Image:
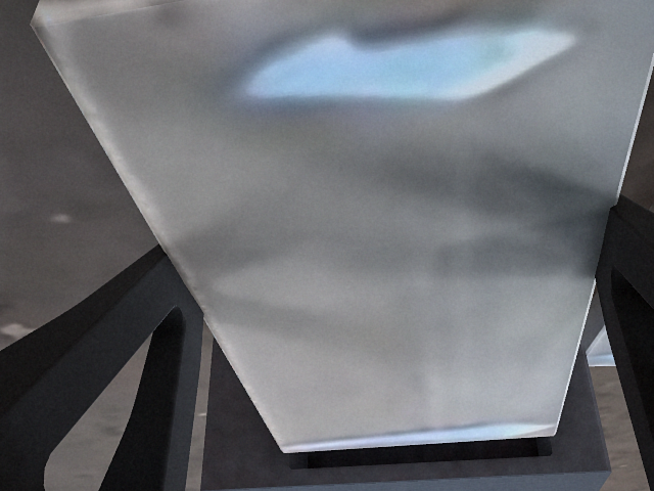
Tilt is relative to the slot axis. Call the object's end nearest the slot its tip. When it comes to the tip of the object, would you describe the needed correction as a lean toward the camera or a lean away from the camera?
Away
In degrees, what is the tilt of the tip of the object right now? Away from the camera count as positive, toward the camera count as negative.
-3.7°
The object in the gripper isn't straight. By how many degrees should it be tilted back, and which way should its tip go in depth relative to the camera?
3.7°, tip away from the camera
